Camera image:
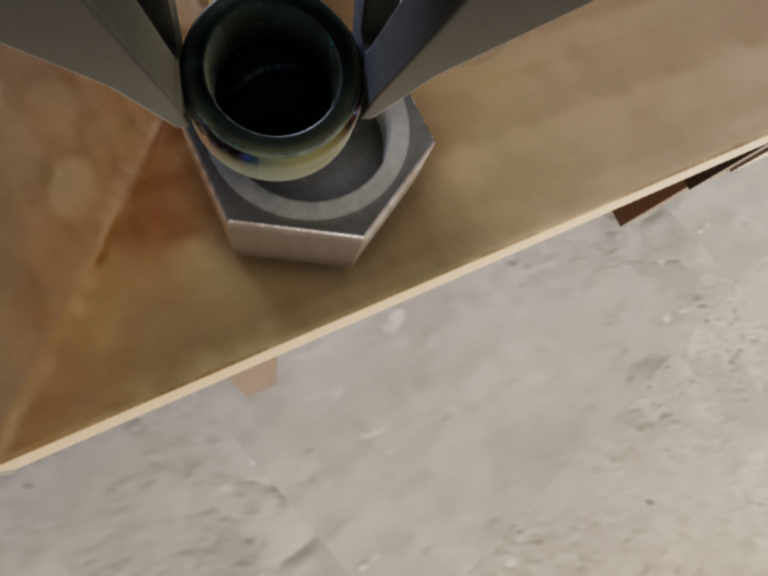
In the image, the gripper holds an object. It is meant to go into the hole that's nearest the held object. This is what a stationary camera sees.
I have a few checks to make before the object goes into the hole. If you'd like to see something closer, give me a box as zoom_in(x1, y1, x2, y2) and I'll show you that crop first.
zoom_in(0, 0, 470, 470)
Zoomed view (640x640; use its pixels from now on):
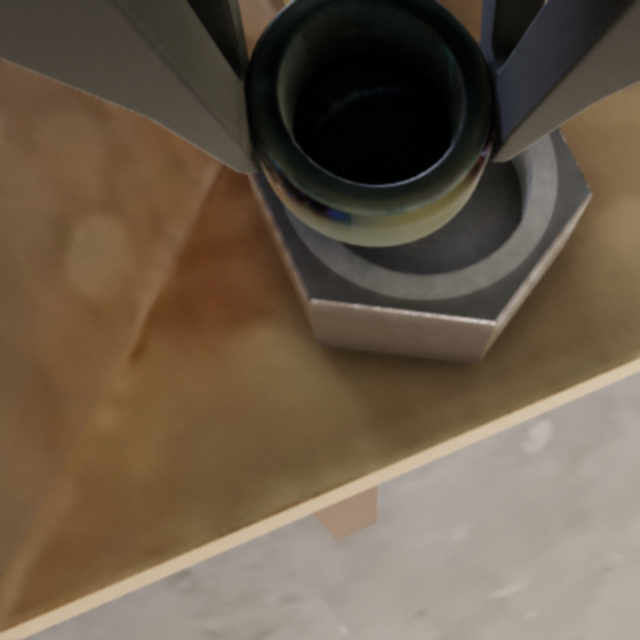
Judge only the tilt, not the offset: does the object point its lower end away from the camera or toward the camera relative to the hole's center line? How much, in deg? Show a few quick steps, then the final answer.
Lower end at [373, 135]
10 mm back along its center line: [373, 113]
If it were straight, that would be at [373, 100]
The difference has a component of 11.9 px toward the camera
At about 6.21 px/mm, that's 11.9 / 6.21 = 1.9 mm
Its top leans asin(1.9 / 10) = 11° that way, so its lower end points away from the camera
Final answer: 11° away
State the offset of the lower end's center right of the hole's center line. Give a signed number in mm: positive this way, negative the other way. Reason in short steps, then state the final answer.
Lower end at [373, 135], hole at [420, 166]
Gap along the axis ≈ 7.2 mm
Pushed straight in, it lands at [373, 158]
Its miss has a component of 47.2 px left
Scale that way ≈ 6.14 px/mm
Offset = 47.2 / 6.14 = 7.7 mm
Final answer: -7.7
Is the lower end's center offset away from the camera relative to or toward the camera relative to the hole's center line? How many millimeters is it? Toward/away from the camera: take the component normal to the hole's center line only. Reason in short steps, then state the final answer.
Lower end at [373, 135], hole at [420, 166]
Gap along the axis ≈ 7.2 mm
Pushed straight in, it lands at [373, 158]
Its miss has a component of 4.1 px away from the camera
Scale that way ≈ 5.54 px/mm
Offset = 4.1 / 5.54 = 0.7 mm
Final answer: 0.7 mm away
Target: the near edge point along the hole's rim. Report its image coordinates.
[415, 274]
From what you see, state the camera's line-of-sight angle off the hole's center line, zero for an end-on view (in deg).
28
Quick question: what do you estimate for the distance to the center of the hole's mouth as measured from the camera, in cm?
14.6 cm
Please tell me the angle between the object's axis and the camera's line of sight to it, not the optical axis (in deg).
18
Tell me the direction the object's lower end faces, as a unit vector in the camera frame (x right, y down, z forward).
[-0.17, 0.03, 0.98]
